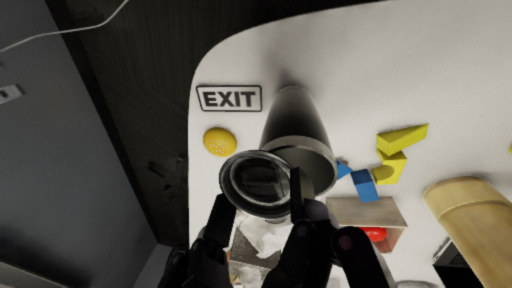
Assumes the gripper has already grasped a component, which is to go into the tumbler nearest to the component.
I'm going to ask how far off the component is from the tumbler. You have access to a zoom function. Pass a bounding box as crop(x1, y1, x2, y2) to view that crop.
crop(150, 28, 410, 288)
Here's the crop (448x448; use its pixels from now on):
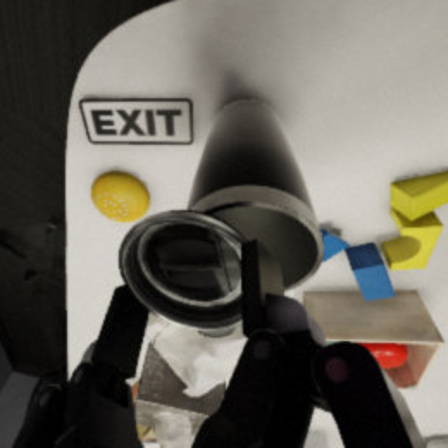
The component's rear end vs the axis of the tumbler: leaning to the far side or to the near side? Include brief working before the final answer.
Leading end at (192, 263)
10 mm back along its center line: (187, 277)
If it were straight, that would be at (190, 280)
The difference has a component of 2.2 px to the near side
At about 1.27 px/mm, that's 2.2 / 1.27 = 1.7 mm
Its rear end leans asin(1.7 / 10) = 10° that way, so its leading end points to the far side
Answer: near side
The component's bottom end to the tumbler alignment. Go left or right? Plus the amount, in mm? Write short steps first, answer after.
Leading end at (192, 263), tumbler at (248, 255)
Gap along the axis ≈ 7.2 mm
Pushed straight in, it lands at (194, 252)
Its miss has a component of 53.6 px left
Scale that way ≈ 1.97 px/mm
Offset = 53.6 / 1.97 = 27.2 mm
Answer: right, 27.2 mm
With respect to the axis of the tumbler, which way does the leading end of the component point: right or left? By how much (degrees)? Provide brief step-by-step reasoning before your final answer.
Leading end at (192, 263)
10 mm back along its center line: (187, 277)
If it were straight, that would be at (190, 280)
The difference has a component of 2.4 px left
At about 2.1 px/mm, that's 2.4 / 2.1 = 1.1 mm
Its rear end leans asin(1.1 / 10) = 6° that way, so its leading end points right
Answer: right, 6 degrees
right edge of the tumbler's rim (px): (316, 261)
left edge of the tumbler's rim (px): (184, 250)
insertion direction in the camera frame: [0.15, -0.63, 0.76]
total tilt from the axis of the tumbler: 12 degrees
